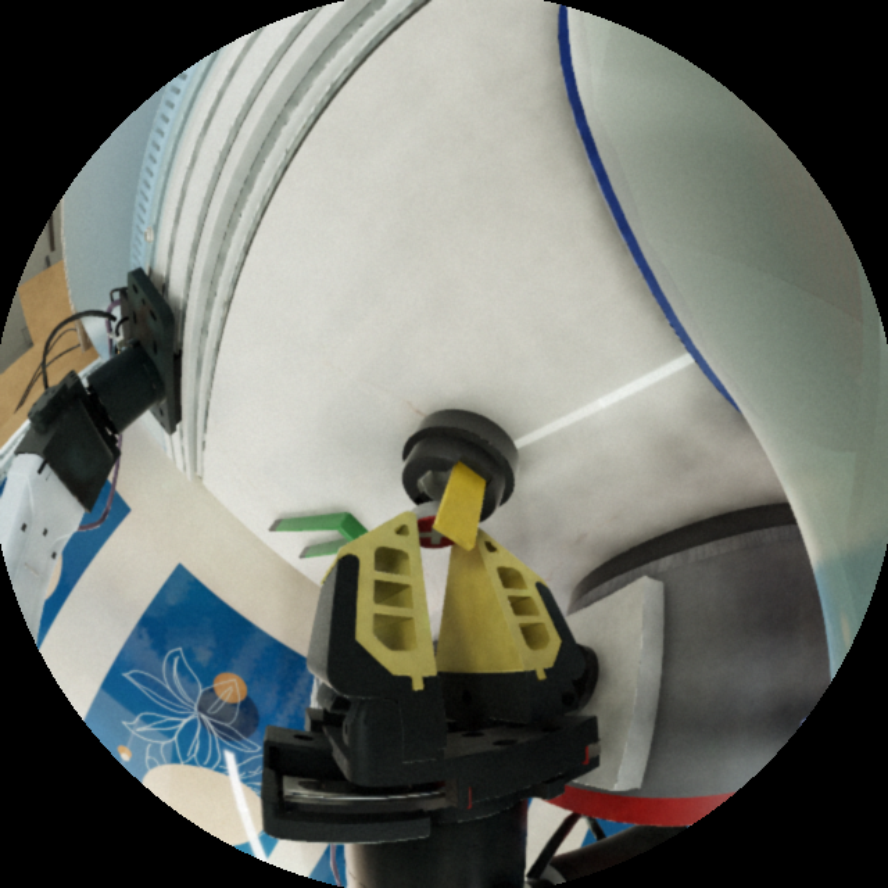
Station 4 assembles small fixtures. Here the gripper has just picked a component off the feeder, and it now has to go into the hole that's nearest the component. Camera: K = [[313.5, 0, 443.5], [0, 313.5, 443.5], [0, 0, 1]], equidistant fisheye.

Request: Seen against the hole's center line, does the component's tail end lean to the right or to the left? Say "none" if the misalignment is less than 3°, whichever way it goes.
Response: Right
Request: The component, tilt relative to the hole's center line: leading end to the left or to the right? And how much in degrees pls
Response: 24° left
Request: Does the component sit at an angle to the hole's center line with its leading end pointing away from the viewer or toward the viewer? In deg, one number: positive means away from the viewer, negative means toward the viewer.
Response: 8
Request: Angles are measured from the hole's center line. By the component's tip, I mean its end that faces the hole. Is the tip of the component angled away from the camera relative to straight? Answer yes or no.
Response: yes
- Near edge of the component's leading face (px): (441, 500)
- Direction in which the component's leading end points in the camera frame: [-0.09, -0.64, 0.76]
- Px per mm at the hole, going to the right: 2.4
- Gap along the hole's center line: 11 mm
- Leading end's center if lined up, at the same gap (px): (434, 517)
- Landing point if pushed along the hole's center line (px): (444, 497)
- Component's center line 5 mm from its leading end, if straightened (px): (430, 527)
